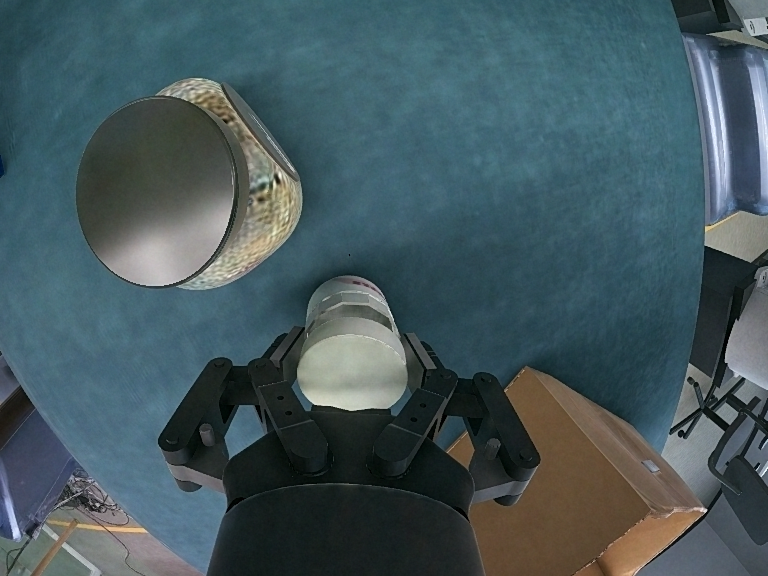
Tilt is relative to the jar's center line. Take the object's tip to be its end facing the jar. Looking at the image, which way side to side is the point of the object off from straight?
Right
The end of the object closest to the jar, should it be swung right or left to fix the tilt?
It should be swung left.
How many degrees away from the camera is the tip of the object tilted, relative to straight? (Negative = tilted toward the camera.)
-7°
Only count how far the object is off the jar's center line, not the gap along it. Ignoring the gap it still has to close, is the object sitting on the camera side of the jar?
No
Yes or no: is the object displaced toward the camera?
No
